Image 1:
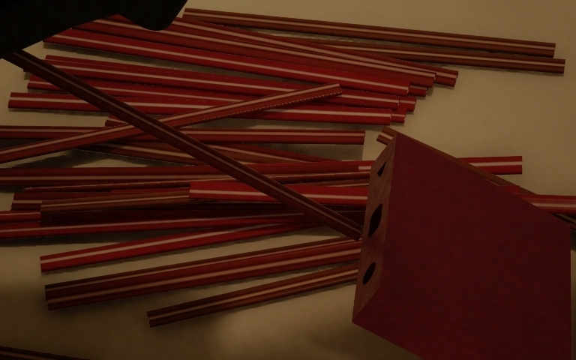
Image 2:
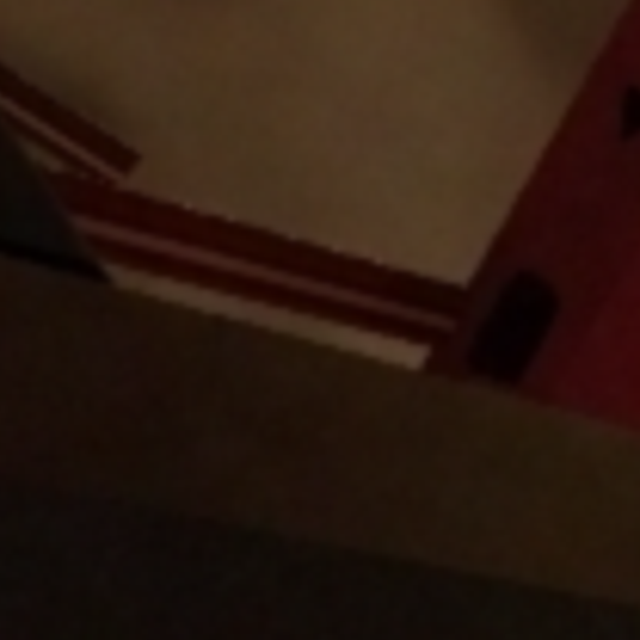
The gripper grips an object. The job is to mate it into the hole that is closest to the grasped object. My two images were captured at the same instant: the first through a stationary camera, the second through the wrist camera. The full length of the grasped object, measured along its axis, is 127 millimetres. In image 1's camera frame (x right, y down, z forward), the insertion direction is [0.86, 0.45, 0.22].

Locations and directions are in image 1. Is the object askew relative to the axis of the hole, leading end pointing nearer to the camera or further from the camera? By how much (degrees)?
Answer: 0°
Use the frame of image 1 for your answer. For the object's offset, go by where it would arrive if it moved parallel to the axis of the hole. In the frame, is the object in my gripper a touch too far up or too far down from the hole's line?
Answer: down
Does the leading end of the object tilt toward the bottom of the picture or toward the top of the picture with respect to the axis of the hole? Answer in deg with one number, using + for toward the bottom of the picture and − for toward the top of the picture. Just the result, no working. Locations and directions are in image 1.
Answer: 0
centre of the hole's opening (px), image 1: [375, 220]
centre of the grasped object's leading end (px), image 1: [359, 233]
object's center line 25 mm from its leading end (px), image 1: [276, 190]
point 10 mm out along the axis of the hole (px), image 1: [342, 203]
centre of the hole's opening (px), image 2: [512, 331]
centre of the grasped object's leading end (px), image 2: [452, 318]
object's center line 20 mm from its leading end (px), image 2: [294, 275]
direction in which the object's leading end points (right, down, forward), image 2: [0.74, 0.30, 0.61]
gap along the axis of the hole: 1.9 mm
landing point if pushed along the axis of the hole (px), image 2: [466, 322]
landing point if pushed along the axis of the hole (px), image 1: [365, 236]
